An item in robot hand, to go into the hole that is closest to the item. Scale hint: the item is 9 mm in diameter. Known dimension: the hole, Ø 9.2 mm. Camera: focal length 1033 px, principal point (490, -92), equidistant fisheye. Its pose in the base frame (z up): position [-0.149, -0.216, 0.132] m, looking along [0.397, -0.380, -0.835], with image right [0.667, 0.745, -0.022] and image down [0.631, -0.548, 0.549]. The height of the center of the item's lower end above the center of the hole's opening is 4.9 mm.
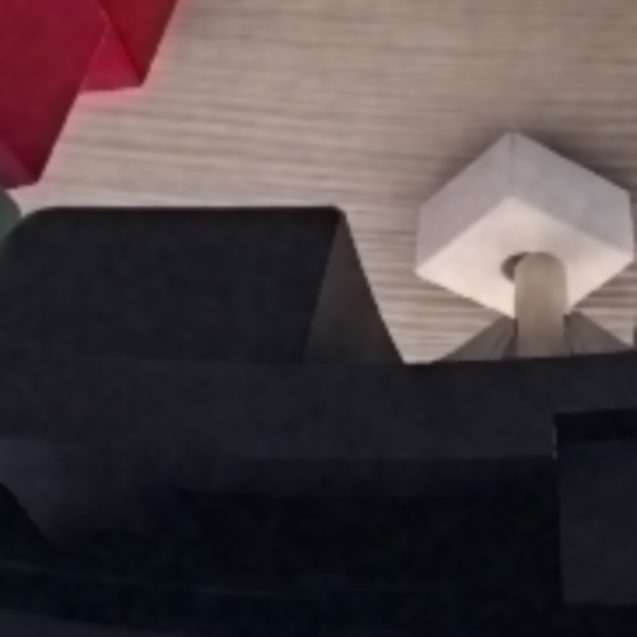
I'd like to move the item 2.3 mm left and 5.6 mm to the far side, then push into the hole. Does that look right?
No. Tilt the item's back end 28 degrees to the far side, pivoting on its leading end. Then make that move, and slide it straight in.
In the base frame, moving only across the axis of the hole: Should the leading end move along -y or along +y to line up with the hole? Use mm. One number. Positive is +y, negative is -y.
-5.3
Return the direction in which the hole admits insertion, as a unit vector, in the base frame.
[0.00, 0.00, -1.00]
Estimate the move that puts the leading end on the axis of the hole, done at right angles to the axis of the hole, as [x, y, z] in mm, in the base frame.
[2.8, -5.3, 0.0]
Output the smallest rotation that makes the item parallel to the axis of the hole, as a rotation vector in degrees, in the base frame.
[18, 21, 0]
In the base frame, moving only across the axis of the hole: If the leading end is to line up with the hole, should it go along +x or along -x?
+x
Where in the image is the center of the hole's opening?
(527, 270)
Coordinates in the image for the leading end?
(540, 273)
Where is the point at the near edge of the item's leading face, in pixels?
(540, 250)
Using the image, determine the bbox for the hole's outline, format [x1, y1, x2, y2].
[501, 254, 554, 285]
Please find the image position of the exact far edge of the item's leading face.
(540, 296)
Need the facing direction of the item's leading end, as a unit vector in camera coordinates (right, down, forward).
[0.04, -0.09, 0.99]
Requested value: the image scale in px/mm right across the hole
5.5
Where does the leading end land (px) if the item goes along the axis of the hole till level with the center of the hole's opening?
(540, 251)
